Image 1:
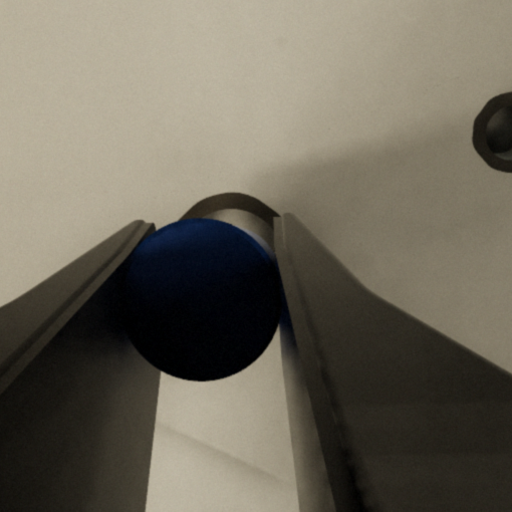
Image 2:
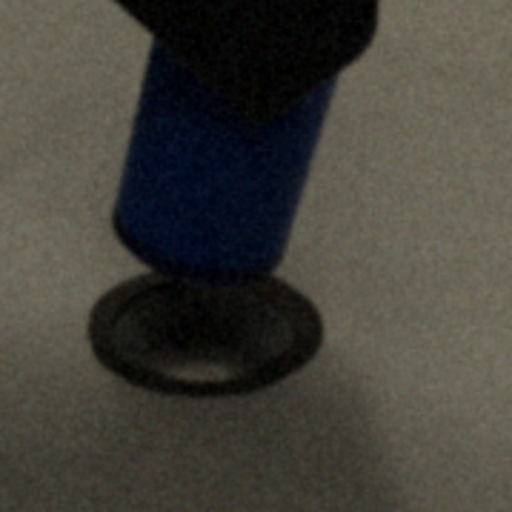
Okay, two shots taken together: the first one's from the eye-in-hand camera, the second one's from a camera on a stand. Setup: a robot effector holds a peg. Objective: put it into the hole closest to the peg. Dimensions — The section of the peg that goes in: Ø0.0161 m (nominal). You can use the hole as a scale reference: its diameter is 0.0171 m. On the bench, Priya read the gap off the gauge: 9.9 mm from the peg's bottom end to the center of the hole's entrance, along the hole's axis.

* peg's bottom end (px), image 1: x=228, y=276
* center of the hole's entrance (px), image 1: x=231, y=258
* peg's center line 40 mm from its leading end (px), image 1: x=205, y=292
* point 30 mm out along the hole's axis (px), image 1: x=220, y=313
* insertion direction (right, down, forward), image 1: [0.13, -0.20, 0.97]
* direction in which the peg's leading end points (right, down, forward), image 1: [0.14, 0.02, 0.99]
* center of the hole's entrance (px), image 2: x=202, y=327
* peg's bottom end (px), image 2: x=197, y=237
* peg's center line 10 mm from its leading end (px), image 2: x=222, y=143
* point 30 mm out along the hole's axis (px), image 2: x=201, y=35
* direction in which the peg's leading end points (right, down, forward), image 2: [-0.17, 0.75, 0.64]
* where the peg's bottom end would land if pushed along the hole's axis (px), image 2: x=197, y=327
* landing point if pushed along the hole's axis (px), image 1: x=231, y=261
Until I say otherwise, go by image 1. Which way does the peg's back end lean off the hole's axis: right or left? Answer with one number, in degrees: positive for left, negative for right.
1
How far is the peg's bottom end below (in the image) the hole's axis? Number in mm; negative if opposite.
0.5
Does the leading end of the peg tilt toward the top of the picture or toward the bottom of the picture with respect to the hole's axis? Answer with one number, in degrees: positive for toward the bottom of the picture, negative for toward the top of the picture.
13
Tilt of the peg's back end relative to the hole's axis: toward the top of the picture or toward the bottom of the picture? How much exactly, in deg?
up, 13°
